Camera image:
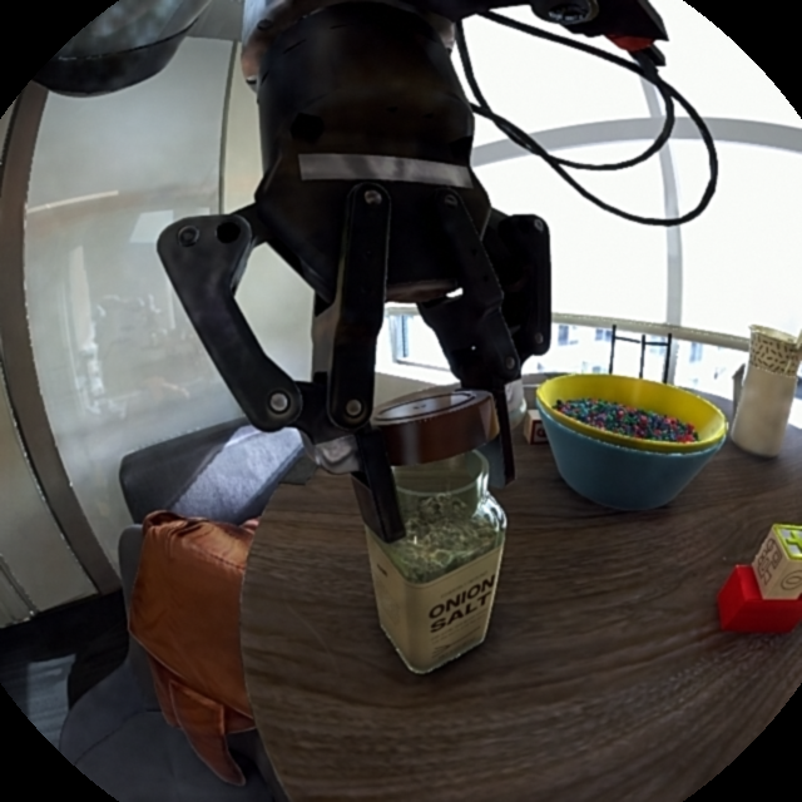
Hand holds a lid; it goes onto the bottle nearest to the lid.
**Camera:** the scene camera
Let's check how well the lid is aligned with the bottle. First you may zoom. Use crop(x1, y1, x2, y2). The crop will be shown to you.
crop(310, 360, 520, 570)
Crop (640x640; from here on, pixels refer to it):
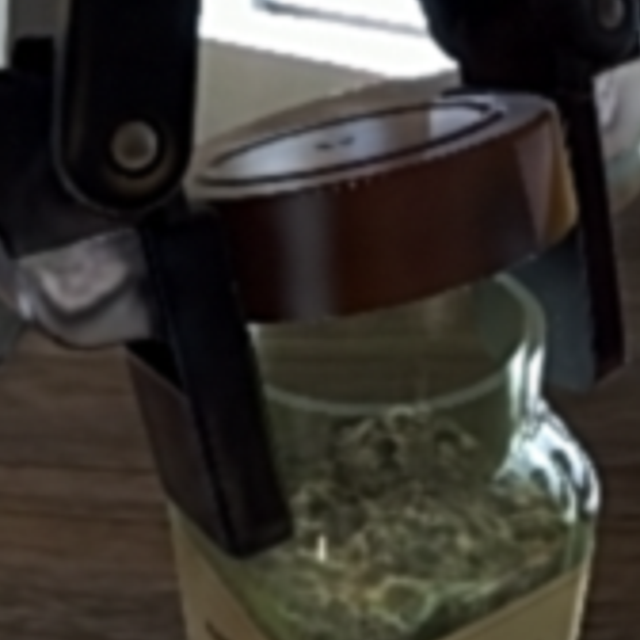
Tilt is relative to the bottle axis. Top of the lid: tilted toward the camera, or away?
Away
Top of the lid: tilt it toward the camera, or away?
Toward
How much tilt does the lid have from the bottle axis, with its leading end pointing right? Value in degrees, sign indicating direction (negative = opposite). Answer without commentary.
11
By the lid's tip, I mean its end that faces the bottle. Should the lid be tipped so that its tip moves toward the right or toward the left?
Its tip should move toward the left.
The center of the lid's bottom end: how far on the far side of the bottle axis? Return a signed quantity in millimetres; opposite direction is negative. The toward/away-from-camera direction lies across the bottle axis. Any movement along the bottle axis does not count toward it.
1
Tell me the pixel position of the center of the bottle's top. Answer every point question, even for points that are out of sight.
(374,318)
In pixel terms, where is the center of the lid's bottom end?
(371,247)
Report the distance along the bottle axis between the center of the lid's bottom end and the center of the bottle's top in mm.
9 mm
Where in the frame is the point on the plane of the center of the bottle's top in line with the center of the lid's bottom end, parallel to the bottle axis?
(371,316)
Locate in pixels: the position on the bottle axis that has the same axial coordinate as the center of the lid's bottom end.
(373,250)
